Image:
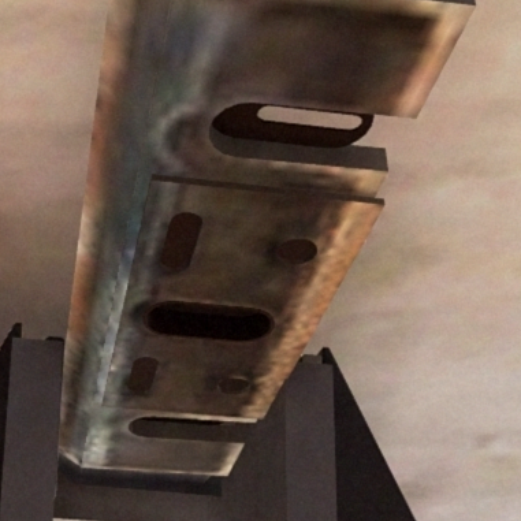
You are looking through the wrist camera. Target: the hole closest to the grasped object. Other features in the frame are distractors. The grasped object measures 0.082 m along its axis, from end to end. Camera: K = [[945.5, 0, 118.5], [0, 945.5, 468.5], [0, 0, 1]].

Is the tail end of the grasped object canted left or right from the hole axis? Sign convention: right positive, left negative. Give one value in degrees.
-6
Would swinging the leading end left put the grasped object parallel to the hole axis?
Yes
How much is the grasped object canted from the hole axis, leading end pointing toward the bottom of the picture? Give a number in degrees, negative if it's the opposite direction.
7
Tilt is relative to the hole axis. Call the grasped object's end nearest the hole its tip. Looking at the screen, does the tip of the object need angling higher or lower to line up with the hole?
Higher
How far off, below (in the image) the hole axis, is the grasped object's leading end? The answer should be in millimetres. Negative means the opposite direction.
0.3
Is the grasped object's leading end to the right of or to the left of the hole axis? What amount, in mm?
Left, 0.4 mm
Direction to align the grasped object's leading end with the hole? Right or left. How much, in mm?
Right, 0.4 mm
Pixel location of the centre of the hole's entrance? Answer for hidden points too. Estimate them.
(133, 472)
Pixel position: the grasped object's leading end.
(140, 462)
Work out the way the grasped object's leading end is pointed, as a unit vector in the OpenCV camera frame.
[-0.12, 0.42, 0.90]
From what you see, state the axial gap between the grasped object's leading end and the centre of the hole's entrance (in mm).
6.0 mm
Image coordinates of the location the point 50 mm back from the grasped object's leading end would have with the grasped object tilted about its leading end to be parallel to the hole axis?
(261, 307)
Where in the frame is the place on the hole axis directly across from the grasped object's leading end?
(143, 460)
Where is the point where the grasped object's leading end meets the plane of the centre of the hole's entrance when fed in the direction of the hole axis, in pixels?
(131, 474)
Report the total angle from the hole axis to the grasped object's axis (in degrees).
9 deg
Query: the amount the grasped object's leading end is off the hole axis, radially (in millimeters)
0.5 mm
